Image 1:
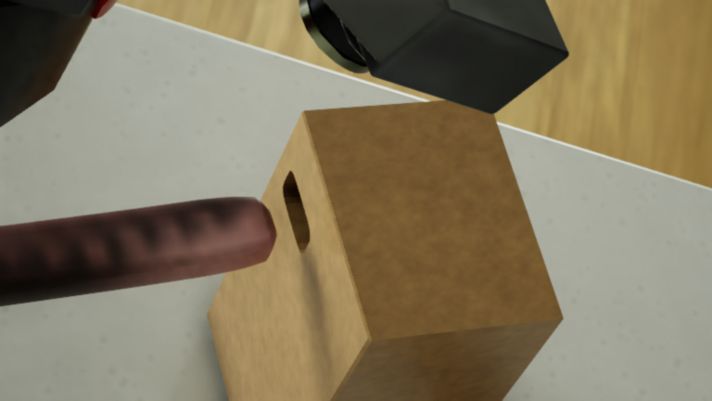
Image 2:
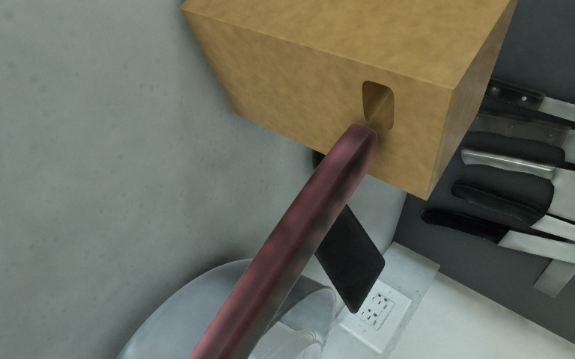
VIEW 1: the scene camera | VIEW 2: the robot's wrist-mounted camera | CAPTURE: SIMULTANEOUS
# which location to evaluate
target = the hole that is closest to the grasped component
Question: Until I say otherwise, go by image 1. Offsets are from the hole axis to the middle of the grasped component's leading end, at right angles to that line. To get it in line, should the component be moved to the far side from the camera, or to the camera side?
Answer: To the far side from the camera, 3 mm.

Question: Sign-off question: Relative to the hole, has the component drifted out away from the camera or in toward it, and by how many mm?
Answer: In toward the camera, 3 mm

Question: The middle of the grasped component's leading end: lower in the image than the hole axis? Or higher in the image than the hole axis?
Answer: Lower

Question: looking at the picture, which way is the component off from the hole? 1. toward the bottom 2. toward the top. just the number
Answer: 1

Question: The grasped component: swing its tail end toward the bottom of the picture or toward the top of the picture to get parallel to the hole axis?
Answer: Up

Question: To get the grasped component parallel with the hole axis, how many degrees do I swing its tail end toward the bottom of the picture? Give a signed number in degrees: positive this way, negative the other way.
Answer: -4

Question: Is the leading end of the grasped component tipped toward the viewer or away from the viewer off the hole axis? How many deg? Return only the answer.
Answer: 0°

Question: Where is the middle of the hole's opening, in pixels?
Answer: (296, 212)

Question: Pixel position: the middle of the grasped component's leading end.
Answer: (270, 226)

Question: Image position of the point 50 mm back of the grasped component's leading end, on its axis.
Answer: (79, 260)

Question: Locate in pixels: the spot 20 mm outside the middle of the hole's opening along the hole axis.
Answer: (221, 219)

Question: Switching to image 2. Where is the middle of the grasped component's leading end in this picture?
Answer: (368, 134)

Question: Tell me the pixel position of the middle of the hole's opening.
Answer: (378, 106)

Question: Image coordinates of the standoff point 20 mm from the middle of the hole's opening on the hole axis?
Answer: (345, 153)

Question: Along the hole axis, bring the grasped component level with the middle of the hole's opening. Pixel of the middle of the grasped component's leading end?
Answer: (381, 115)

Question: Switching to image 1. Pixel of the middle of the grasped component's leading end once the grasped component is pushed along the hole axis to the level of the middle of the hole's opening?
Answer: (301, 223)

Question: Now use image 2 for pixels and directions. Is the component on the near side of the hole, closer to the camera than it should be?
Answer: No

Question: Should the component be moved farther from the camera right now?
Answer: No

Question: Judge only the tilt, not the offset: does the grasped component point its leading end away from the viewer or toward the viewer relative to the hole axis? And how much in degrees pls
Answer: Toward, 4°
